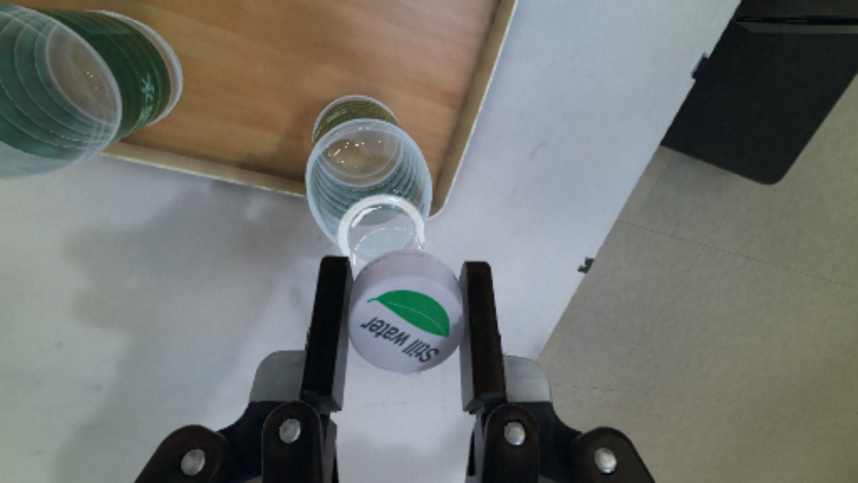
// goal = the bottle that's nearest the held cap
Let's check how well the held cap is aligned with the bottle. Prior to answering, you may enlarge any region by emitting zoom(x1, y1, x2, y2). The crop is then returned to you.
zoom(300, 180, 480, 360)
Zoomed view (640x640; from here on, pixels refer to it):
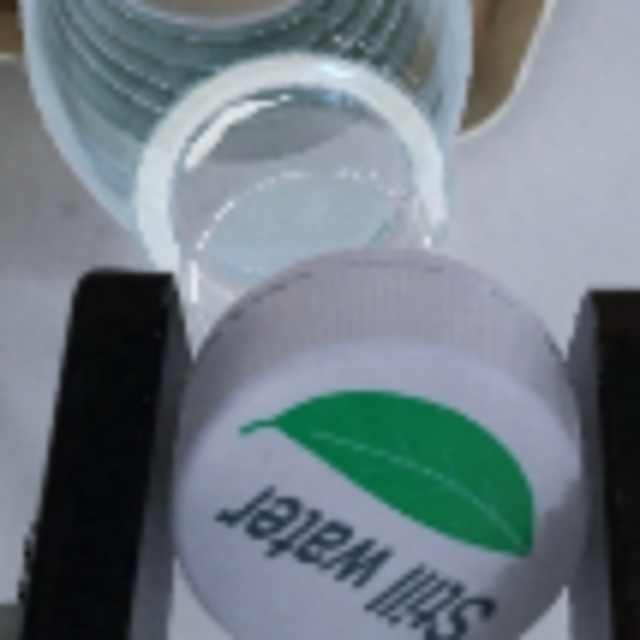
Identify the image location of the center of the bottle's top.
(313, 277)
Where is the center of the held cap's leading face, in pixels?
(380, 419)
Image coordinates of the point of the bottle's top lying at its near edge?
(282, 165)
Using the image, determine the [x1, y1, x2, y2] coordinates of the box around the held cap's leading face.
[184, 246, 572, 574]
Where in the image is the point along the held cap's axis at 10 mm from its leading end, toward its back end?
(380, 487)
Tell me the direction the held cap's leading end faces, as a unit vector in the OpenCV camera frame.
[-0.06, -0.40, 0.91]
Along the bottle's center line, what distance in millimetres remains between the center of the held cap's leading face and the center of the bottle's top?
23 mm
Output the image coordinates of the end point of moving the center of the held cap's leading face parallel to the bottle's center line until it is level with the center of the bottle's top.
(341, 284)
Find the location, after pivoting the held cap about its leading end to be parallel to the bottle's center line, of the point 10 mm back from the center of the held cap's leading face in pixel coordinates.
(401, 492)
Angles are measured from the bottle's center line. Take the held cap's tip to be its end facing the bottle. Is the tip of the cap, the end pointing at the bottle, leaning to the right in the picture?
Yes
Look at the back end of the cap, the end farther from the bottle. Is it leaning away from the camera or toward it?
Toward it
